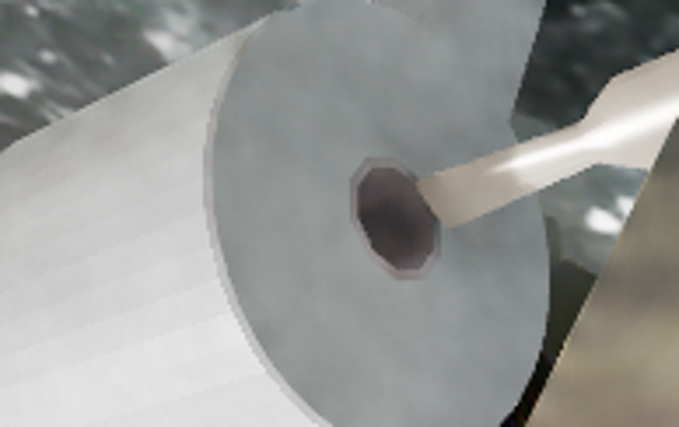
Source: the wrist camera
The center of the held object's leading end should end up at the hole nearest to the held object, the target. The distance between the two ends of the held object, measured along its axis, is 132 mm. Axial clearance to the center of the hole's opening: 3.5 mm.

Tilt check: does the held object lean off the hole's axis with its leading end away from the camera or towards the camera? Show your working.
If it were straight, the held object would be seen about 49° from end-on
It's seen about 55° from end-on
Its back end leans 55 - 49 = 6° away from the camera, so its leading end points towards the camera
=> Towards
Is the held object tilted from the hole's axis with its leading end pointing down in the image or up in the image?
Down
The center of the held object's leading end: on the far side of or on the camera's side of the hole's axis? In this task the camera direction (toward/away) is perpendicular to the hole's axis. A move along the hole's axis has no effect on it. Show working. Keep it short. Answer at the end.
Leading end at [433, 205], hole at [396, 218]
Gap along the axis ≈ 3.5 mm
Pushed straight in, it lands at [406, 214]
Its miss has a component of 11.0 px away from the camera
Scale that way ≈ 7.16 px/mm
Offset = 11.0 / 7.16 = 1.5 mm
=> Far side
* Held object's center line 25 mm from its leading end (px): [654, 116]
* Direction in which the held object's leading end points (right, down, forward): [-0.78, 0.37, 0.51]
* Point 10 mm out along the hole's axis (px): [473, 190]
